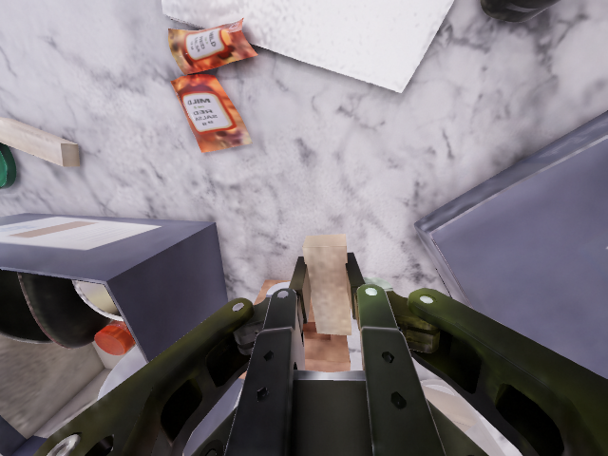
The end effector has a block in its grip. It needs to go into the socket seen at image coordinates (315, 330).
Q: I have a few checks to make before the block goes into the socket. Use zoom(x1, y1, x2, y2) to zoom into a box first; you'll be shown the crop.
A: zoom(210, 180, 480, 450)
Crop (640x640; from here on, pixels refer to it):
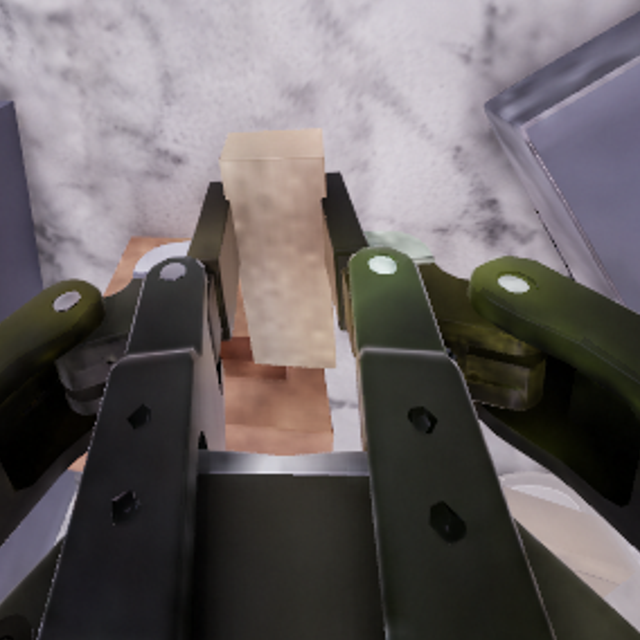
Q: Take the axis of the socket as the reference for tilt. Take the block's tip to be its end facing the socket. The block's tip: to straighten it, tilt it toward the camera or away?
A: Toward, by 5°.
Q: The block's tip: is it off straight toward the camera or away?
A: Away, by 5°.
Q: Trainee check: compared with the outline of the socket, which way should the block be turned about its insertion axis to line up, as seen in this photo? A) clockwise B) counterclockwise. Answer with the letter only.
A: B
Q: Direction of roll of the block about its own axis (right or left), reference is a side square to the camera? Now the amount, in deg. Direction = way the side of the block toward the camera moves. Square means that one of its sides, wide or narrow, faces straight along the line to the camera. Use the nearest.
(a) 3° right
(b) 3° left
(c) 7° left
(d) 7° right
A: c
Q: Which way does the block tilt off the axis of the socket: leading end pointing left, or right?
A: right
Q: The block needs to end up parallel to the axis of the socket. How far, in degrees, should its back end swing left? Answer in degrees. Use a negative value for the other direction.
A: -6
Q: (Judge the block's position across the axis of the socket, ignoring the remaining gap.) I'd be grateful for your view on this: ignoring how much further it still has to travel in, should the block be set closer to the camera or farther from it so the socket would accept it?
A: farther
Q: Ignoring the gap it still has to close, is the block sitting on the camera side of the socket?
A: Yes
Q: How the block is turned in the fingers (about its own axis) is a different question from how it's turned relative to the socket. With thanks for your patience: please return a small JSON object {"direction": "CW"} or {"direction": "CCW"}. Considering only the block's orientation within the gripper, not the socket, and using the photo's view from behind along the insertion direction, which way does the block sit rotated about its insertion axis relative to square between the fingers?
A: {"direction": "CW"}
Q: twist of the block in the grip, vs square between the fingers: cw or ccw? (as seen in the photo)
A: cw
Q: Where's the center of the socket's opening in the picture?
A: [249, 356]
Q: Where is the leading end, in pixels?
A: [295, 345]
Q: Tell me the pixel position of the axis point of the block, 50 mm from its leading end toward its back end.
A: [281, 223]
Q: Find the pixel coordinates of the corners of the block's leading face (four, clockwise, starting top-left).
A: [258, 324], [334, 327], [336, 370], [254, 364]
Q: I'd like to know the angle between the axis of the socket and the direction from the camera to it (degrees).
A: 41°
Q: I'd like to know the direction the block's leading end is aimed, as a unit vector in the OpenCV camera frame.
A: [0.15, 0.90, 0.41]
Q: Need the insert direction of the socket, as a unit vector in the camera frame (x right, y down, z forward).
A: [0.03, 0.94, 0.34]
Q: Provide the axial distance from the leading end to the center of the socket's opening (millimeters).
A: 23 mm
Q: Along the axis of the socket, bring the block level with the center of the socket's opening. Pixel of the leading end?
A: [293, 395]
